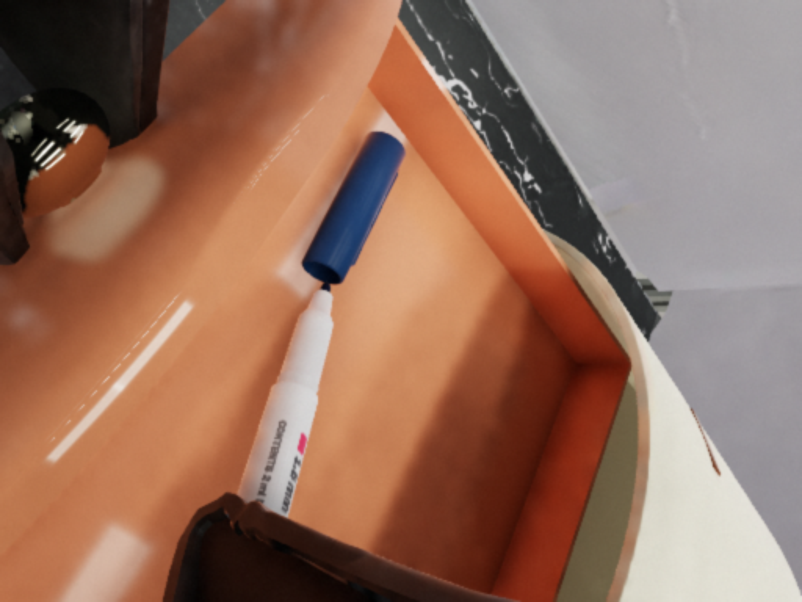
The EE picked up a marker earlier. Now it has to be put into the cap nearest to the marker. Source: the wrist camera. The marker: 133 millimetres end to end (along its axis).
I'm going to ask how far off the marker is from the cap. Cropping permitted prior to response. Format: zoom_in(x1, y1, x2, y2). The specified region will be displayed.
zoom_in(230, 230, 390, 390)
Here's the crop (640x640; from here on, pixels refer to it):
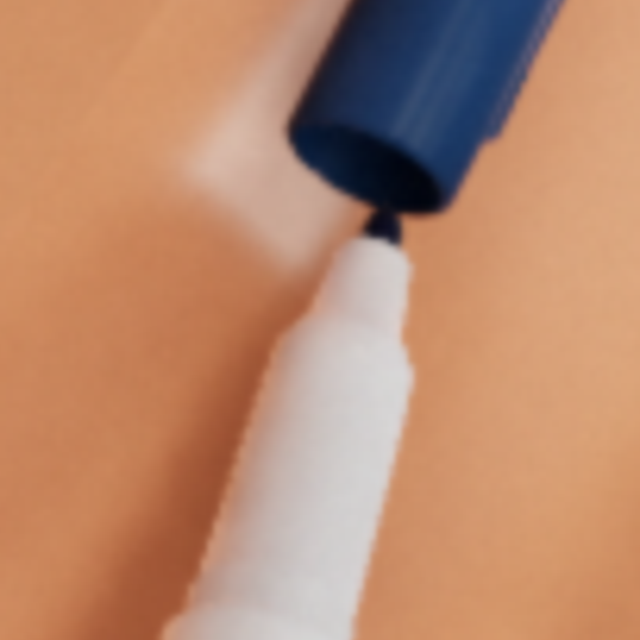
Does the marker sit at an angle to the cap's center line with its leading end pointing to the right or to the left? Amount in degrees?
7 degrees left
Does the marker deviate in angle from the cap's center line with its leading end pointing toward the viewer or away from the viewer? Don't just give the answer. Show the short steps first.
If it were straight, the marker would be seen about 67° from end-on
It's seen about 47° from end-on
Its rear end leans 67 - 47 = 20° toward the viewer, so its leading end points away from the viewer
Answer: away
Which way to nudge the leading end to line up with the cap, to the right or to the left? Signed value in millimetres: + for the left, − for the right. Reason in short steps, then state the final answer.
Leading end at (388, 210), cap at (367, 169)
Gap along the axis ≈ 2.6 mm
Pushed straight in, it lands at (406, 174)
Its miss has a component of 37.4 px to the right
Scale that way ≈ 16.91 px/mm
Offset = 37.4 / 16.91 = 2.2 mm
Answer: 2.2
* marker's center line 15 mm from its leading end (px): (333, 400)
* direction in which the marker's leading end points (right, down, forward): [0.13, -0.72, 0.68]
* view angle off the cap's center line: 67 degrees
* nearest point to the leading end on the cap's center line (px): (349, 204)
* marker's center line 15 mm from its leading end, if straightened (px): (279, 428)
